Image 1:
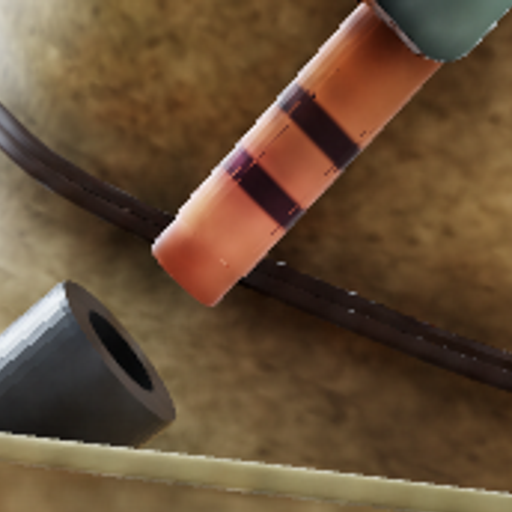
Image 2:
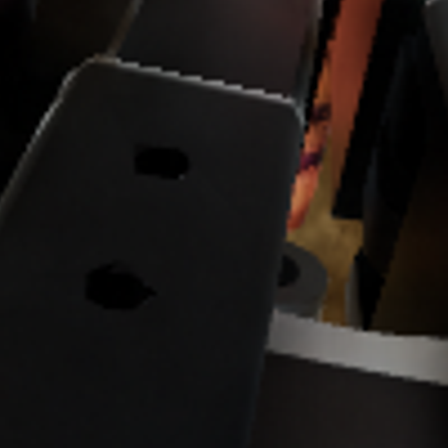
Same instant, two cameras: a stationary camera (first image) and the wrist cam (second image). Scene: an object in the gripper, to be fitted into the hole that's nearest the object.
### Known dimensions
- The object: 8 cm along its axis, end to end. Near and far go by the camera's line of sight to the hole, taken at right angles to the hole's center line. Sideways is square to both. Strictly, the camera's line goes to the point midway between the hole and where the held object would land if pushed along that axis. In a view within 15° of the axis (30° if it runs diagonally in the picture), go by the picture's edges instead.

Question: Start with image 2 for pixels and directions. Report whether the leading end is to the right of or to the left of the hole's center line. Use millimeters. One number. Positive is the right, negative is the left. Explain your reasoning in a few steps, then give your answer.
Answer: Leading end at x=274, y=215, hole at x=264, y=267
Gap along the axis ≈ 8.2 mm
Pushed straight in, it lands at x=261, y=273
Its miss has a component of 1.0 px to the left
Scale that way ≈ 8.25 px/mm
Offset = 1.0 / 8.25 = 0.1 mm
So: -0.1
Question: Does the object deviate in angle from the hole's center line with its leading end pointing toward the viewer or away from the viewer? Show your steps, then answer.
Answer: Leading end at x=274, y=215
10 mm back along its center line: x=290, y=147
If it were straight, that would be at x=291, y=140
The difference has a component of 5.3 px toward the viewer
At about 3.6 px/mm, that's 5.3 / 3.6 = 1.5 mm
Its back end leans asin(1.5 / 10) = 9° that way, so its leading end points away from the viewer
So: Away
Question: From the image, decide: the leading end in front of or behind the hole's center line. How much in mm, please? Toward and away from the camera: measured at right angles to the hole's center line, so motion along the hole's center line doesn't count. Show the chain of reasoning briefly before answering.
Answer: Image 2: leading end at x=274, y=215, hole at x=264, y=267
Image 1: leading end at x=180, y=279, hole at x=121, y=351
Let g be the gap along the axis, d the offset away from image 2's camera, and s the offset to the right in image 2
s ≈ -0.1 mm
In image 2 it looks 6.3 mm out along the axis: 0.86 g + 0.51 d = 6.3
In image 1 it looks -1.6 mm across the axis (down is positive): 0.99 d + 0.15 s = -1.6
Solving: g = 8.3 mm, d = -1.6 mm
So: 1.6 mm in front
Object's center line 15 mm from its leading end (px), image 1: x=300, y=146
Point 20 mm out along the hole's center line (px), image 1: x=297, y=206
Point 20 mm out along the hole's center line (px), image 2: x=296, y=122
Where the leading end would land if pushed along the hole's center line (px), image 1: x=110, y=337
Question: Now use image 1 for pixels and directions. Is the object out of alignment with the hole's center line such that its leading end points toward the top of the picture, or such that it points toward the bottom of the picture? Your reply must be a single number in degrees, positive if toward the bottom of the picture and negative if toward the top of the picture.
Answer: 8
